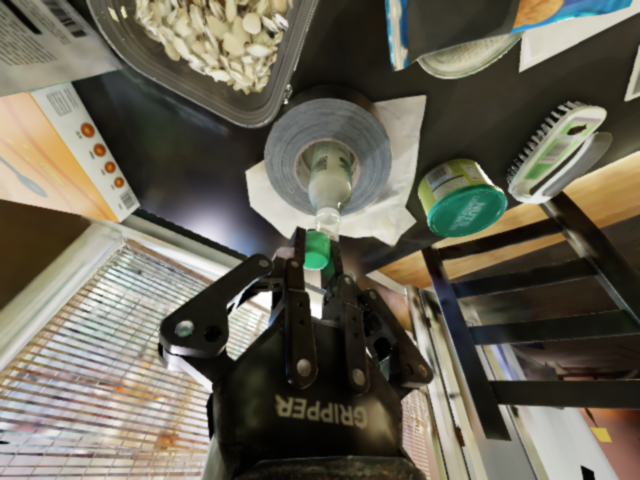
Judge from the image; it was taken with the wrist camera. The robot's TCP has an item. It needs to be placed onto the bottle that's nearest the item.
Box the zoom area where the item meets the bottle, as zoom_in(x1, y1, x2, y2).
zoom_in(260, 200, 360, 300)
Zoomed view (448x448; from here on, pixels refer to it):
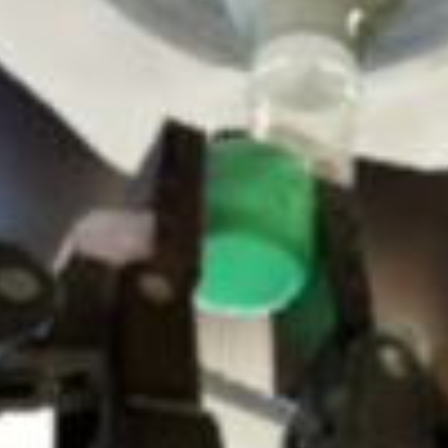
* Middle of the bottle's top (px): (298, 182)
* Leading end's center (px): (245, 182)
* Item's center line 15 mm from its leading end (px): (238, 248)
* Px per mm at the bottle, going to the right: 5.2
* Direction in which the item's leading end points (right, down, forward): [0.07, -0.77, 0.64]
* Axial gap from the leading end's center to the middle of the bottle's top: 4.5 mm
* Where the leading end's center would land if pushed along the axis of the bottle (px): (247, 164)
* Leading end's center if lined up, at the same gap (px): (297, 200)
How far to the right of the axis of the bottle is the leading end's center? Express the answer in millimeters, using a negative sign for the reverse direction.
-9.9
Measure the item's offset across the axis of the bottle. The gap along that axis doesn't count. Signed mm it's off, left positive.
9.9 mm
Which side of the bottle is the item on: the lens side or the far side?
the lens side
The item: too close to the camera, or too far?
Too close
